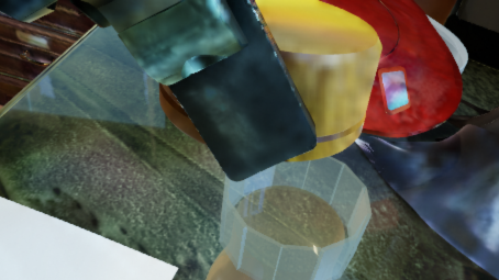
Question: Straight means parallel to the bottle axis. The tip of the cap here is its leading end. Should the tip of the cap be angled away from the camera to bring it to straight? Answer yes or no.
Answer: yes

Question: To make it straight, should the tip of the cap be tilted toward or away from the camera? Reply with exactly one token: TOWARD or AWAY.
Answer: AWAY

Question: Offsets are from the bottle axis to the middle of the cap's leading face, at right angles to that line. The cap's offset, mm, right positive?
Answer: -15 mm

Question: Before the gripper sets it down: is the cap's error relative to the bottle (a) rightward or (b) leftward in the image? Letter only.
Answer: b

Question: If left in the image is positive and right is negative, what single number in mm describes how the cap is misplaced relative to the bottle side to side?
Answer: +15 mm

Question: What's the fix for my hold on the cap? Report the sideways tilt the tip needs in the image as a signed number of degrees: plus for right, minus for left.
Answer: -3°

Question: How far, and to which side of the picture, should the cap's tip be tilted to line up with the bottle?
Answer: 3° to the left

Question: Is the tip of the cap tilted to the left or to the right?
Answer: The tip is tilted to the right.

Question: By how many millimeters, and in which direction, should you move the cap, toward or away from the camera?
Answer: 5 mm away from the camera
